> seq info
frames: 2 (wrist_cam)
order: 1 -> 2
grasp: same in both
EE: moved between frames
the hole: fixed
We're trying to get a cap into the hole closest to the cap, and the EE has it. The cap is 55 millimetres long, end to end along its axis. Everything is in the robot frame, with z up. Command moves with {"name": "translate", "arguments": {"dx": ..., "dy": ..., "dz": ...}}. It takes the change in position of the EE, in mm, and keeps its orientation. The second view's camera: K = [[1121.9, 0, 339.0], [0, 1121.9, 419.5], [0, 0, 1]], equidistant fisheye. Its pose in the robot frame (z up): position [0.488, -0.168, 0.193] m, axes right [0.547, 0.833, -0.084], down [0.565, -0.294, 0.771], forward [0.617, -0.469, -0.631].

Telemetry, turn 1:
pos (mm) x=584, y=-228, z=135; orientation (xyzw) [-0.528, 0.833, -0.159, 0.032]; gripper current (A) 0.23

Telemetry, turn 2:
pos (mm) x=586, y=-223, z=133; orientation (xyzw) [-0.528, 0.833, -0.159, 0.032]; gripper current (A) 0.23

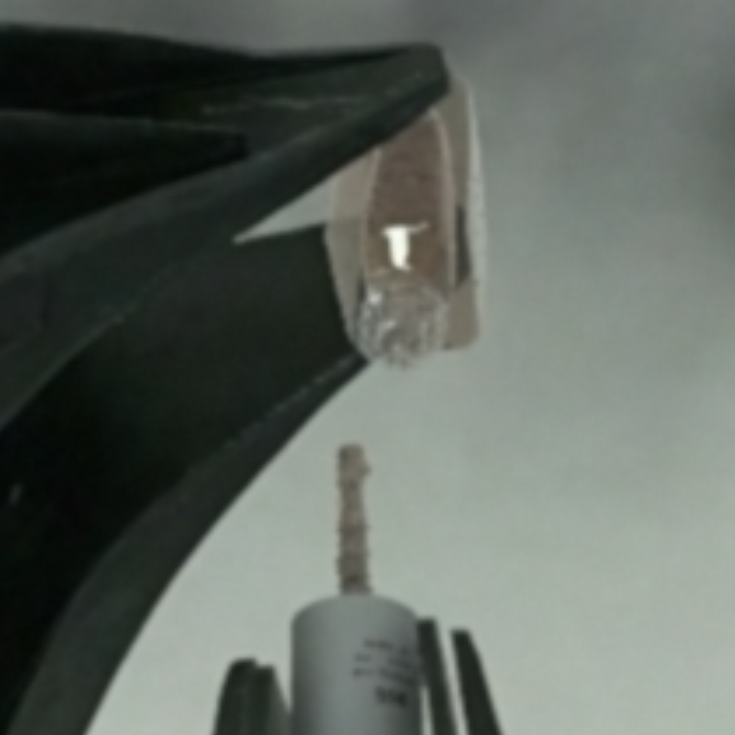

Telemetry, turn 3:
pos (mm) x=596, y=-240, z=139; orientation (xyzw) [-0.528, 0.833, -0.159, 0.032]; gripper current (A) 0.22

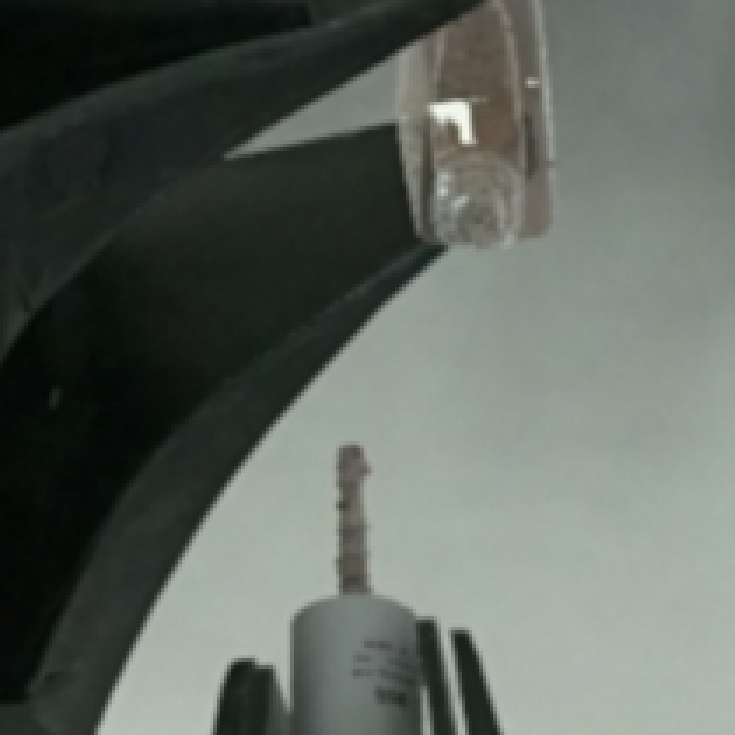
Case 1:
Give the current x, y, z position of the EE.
x=596, y=-240, z=139
